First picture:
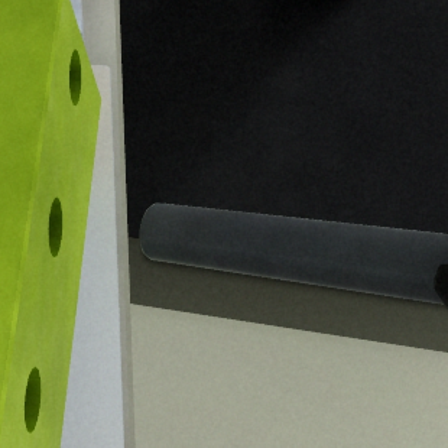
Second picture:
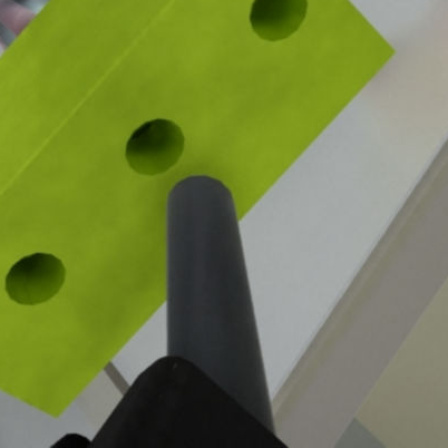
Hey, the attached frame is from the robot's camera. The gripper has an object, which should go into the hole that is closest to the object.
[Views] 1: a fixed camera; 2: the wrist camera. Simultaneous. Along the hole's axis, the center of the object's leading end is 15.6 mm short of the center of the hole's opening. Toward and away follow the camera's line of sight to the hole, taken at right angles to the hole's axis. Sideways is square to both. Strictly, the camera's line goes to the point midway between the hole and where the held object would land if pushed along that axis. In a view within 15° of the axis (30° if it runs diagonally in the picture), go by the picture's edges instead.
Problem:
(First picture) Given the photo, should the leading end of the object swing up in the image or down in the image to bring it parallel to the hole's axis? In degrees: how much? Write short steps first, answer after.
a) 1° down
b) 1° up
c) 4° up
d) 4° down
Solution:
Leading end at (152, 230)
30 mm back along its center line: (341, 255)
If it were straight, that would be at (355, 239)
The difference has a component of 16.4 px down in the image
At about 7.0 px/mm, that's 16.4 / 7.0 = 2.3 mm
Its rear end leans asin(2.3 / 30) = 4° that way, so its leading end points up in the image
So: d

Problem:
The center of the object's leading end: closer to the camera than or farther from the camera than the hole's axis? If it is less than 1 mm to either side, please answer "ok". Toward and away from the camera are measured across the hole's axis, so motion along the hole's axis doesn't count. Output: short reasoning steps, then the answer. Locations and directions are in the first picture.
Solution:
The first picture: leading end at (152, 230), hole at (55, 227)
The second picture: leading end at (200, 202), hole at (155, 147)
Let g be the gap along the axis, d the offset away from the first picture's camera, and s the offset downward in the first picture
s ≈ -0.1 mm
In the first picture it looks 15.2 mm out along the axis: 0.97 g + 0.23 d = 15.2
In the second picture it looks 0.1 mm across the axis (right is positive): 0.55 d - 0.84 s = 0.1
Solving: g = 15.7 mm, d = 0.0 mm
So: ok

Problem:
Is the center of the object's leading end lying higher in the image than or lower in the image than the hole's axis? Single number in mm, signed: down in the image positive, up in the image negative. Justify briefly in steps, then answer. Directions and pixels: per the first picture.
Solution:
Leading end at (152, 230), hole at (55, 227)
Gap along the axis ≈ 15.6 mm
Pushed straight in, it lands at (55, 226)
Its miss has a component of 0.3 px up in the image
Scale that way ≈ 6.15 px/mm
Offset = 0.3 / 6.15 = 0.0 mm
So: 0.0

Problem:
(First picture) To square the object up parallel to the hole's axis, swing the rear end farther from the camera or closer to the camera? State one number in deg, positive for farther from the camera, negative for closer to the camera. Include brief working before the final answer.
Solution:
If it were straight, the object would be seen about 82° from end-on
It's seen about 60° from end-on
Its rear end leans 82 - 60 = 22° closer to the camera, so its leading end points farther from the camera
So: 22
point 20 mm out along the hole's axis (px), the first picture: (180, 232)
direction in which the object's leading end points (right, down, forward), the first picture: [-0.75, -0.08, 0.65]
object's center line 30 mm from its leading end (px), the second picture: (214, 357)
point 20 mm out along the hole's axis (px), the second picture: (213, 220)
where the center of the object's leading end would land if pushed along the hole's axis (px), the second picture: (156, 147)

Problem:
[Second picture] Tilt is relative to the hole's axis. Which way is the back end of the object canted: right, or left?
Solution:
It's canted left.

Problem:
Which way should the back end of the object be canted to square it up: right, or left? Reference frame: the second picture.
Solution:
It should be canted right.
